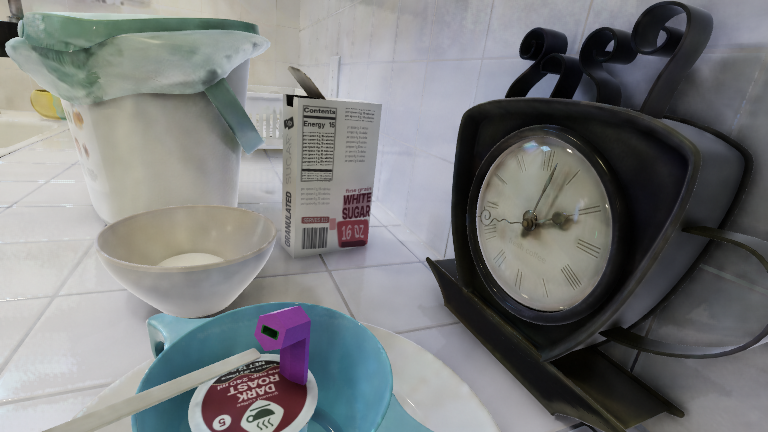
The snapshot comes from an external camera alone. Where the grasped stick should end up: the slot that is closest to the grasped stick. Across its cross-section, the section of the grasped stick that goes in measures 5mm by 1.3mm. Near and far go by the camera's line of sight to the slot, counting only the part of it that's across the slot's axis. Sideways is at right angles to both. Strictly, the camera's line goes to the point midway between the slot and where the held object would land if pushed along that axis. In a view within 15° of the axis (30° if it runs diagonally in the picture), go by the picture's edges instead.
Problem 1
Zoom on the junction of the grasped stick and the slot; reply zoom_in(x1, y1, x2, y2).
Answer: zoom_in(180, 320, 290, 430)
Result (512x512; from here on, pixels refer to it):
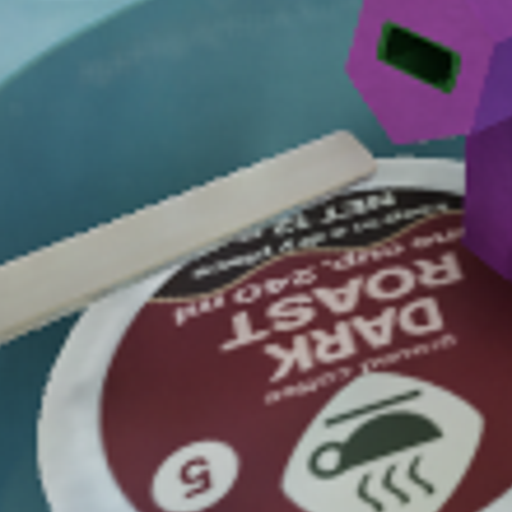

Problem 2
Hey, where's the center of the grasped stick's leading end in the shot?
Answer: (361, 153)

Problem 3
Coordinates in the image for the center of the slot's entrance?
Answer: (418, 56)

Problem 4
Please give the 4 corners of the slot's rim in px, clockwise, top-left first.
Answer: (391, 24), (455, 55), (445, 89), (382, 57)

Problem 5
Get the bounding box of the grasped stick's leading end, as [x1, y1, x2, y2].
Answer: [339, 127, 383, 179]

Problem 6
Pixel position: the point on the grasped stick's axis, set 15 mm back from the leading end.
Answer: (207, 215)

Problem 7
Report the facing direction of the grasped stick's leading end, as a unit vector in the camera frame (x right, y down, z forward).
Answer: [0.43, 0.04, 0.90]

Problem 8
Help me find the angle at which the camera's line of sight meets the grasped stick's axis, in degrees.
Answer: 47°

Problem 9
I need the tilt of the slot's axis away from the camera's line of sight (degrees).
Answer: 40°

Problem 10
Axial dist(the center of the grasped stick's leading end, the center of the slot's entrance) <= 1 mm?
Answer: Yes

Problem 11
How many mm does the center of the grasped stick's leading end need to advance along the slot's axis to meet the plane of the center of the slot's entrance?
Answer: 0.5 mm

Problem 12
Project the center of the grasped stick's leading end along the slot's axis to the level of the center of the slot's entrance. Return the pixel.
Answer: (365, 151)

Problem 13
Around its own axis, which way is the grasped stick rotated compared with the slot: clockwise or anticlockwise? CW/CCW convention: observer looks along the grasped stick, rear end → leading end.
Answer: Clockwise

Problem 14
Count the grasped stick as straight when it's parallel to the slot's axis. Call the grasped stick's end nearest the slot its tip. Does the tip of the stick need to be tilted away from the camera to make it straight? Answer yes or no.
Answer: yes

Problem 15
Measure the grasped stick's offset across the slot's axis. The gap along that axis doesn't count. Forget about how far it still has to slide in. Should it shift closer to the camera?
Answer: Yes

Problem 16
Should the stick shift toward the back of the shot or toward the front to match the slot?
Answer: Toward the front

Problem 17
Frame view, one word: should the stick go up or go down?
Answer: up

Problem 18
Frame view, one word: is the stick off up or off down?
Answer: down
